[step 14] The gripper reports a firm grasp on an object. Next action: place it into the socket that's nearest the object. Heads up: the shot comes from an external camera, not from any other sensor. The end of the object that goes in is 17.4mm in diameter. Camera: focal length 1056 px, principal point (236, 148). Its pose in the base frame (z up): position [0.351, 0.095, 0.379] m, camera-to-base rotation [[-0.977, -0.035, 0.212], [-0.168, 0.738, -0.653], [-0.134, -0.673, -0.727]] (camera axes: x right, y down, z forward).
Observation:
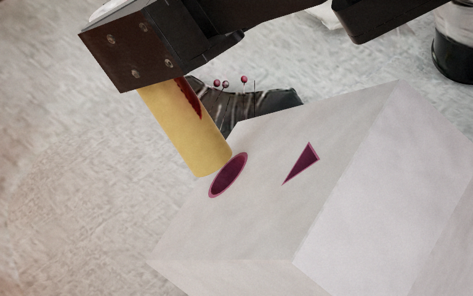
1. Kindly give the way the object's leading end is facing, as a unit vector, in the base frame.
[-0.45, 0.25, -0.86]
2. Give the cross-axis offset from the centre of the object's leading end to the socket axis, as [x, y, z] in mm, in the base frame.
[1.3, -2.2, -1.6]
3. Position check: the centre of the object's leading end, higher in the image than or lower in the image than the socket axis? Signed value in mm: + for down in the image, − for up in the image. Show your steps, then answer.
Leading end at (213, 163), socket at (227, 174)
Gap along the axis ≈ 8.3 mm
Pushed straight in, it lands at (229, 176)
Its miss has a component of 0.2 px down in the image
Scale that way ≈ 2.63 px/mm
Offset = 0.2 / 2.63 = 0.1 mm
Final answer: +0.1
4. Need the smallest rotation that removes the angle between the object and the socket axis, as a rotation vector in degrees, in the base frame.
[-4, 15, 6]
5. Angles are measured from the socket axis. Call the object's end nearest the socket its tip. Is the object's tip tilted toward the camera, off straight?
No.
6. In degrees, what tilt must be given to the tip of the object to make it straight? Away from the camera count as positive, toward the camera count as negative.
-5°
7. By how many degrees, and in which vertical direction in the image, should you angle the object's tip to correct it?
16° up
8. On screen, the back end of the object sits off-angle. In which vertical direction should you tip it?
Down
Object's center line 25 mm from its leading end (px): (178, 110)
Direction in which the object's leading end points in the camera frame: [0.51, 0.78, 0.37]
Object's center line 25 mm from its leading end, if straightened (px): (163, 122)
